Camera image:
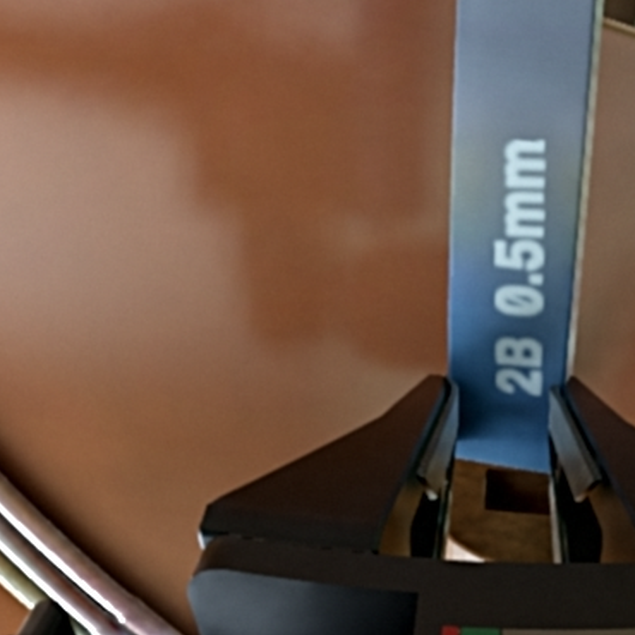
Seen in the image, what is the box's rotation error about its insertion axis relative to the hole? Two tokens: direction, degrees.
clockwise 8

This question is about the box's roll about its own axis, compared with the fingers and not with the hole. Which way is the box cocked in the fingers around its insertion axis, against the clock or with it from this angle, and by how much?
With the clock, 12°

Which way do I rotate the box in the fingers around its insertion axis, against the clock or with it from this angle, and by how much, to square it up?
Against the clock, 12°

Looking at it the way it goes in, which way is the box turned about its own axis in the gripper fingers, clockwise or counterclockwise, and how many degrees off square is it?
12° clockwise

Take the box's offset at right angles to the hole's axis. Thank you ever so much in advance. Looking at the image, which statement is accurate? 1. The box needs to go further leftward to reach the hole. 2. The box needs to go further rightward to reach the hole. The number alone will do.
2

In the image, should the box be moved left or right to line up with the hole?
Right

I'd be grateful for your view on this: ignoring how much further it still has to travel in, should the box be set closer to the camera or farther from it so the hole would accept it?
farther

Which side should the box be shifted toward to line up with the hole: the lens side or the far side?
the far side
